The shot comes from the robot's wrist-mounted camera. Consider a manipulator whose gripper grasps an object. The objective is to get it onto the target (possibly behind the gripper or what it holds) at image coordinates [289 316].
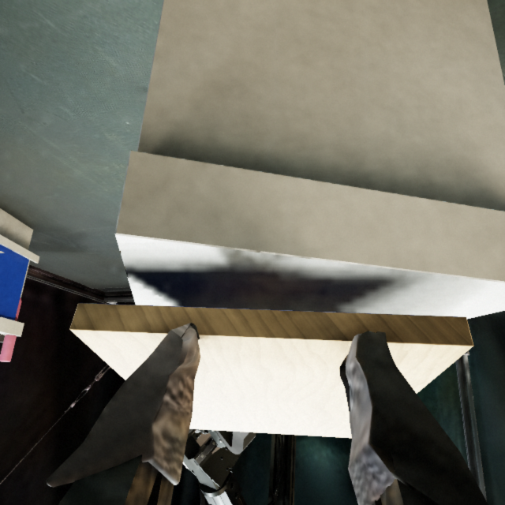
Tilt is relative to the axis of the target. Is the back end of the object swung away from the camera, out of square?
No

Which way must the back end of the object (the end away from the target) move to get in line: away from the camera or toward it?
Away from the camera

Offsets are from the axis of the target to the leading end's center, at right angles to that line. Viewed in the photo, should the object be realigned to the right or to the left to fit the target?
Right
